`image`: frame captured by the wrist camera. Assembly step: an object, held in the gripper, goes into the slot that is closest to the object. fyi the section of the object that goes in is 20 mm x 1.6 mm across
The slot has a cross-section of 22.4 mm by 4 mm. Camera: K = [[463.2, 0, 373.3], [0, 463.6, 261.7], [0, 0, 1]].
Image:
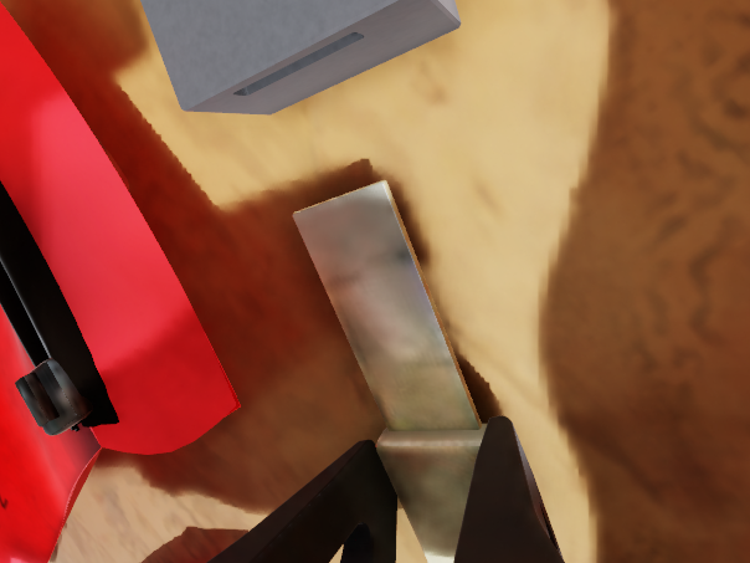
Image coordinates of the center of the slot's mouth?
(295, 66)
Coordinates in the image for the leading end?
(335, 197)
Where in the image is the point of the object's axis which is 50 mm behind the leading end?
(436, 436)
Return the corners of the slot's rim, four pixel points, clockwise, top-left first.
(230, 94), (354, 31), (366, 36), (246, 96)
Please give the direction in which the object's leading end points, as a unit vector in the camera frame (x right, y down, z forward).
[-0.37, -0.90, -0.23]
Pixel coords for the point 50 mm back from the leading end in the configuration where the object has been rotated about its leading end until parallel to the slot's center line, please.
(422, 455)
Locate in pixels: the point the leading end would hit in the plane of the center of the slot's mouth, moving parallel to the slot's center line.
(296, 80)
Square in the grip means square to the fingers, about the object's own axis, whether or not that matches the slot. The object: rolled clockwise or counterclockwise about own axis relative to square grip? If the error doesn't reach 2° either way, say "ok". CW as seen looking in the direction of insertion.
Counterclockwise
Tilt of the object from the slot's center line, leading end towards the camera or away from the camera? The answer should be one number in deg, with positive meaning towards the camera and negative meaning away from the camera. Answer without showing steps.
5
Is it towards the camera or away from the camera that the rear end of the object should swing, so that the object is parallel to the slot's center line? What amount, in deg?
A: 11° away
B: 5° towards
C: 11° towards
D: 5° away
B
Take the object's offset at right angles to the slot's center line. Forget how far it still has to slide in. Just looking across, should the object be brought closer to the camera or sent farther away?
closer
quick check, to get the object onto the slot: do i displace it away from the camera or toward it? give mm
toward the camera, 7.3 mm
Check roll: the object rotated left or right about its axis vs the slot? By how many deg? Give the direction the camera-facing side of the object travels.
Left, 6°
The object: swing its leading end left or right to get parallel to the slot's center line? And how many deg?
Right, 4°
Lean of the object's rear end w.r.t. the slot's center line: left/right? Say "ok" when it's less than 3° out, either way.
Right
